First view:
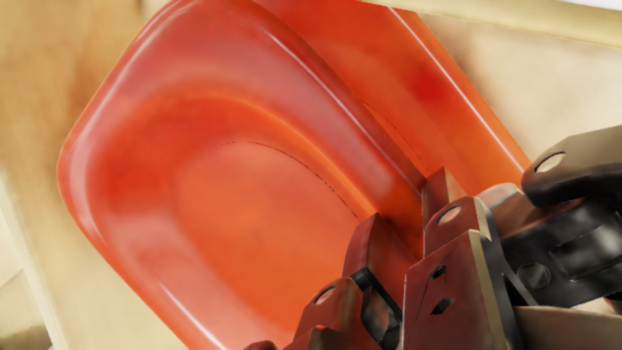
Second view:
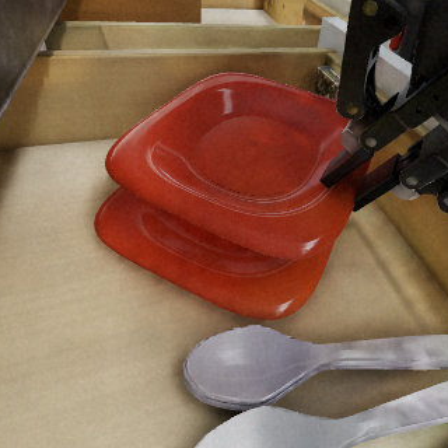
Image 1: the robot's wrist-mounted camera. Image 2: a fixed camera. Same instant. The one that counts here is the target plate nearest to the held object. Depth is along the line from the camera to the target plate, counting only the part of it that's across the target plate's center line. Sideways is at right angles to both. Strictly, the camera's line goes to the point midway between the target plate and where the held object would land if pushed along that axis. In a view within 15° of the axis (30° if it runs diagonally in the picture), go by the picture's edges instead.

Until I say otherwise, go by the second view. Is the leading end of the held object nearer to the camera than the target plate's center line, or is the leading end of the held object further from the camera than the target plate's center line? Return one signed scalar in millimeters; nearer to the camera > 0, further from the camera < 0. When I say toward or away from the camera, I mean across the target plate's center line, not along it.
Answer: 1
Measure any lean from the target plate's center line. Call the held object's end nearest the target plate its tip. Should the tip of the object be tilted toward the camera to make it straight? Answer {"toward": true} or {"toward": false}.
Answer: {"toward": true}
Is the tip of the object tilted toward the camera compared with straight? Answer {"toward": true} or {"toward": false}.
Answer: {"toward": false}
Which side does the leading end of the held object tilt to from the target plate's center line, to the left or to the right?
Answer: Right
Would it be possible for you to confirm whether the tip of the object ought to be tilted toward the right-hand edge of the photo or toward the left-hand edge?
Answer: It ought to be tilted toward the left-hand edge.
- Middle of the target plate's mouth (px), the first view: (326, 203)
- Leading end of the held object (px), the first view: (276, 244)
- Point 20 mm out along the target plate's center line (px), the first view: (298, 231)
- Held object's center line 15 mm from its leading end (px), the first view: (252, 273)
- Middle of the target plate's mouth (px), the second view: (237, 191)
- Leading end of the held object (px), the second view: (254, 151)
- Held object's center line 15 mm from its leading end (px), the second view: (255, 134)
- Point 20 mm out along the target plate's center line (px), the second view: (238, 171)
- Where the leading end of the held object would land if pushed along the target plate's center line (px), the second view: (251, 193)
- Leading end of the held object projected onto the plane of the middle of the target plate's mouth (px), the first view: (335, 187)
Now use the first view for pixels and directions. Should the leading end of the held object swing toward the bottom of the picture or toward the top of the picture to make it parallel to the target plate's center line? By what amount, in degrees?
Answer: Down, 4°
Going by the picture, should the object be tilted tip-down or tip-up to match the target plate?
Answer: tip-down
